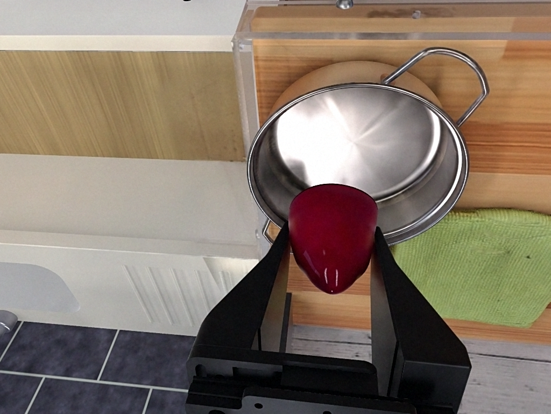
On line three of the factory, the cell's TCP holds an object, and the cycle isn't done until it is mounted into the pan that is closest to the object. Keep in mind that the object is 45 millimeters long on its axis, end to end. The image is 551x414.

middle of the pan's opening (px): (352, 182)
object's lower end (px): (333, 213)
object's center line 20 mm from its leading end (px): (331, 246)
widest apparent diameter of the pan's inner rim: 215 px
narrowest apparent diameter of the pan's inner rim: 160 px
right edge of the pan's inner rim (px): (463, 183)
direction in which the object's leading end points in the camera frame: [0.13, -0.74, 0.66]
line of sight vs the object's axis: 48°
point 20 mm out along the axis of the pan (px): (352, 214)
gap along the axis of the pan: 2.3 mm
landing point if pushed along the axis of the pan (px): (333, 209)
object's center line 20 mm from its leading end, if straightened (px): (331, 245)
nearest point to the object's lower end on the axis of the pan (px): (352, 185)
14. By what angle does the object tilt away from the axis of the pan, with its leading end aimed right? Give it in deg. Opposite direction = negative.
1
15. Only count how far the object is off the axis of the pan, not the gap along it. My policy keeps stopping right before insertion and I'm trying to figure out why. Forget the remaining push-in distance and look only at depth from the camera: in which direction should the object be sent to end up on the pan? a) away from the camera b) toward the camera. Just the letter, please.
b
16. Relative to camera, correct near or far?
Near
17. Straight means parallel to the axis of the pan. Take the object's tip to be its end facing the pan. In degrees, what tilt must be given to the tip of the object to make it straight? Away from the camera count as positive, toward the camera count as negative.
+2°
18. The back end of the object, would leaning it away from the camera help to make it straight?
No
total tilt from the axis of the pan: 2°
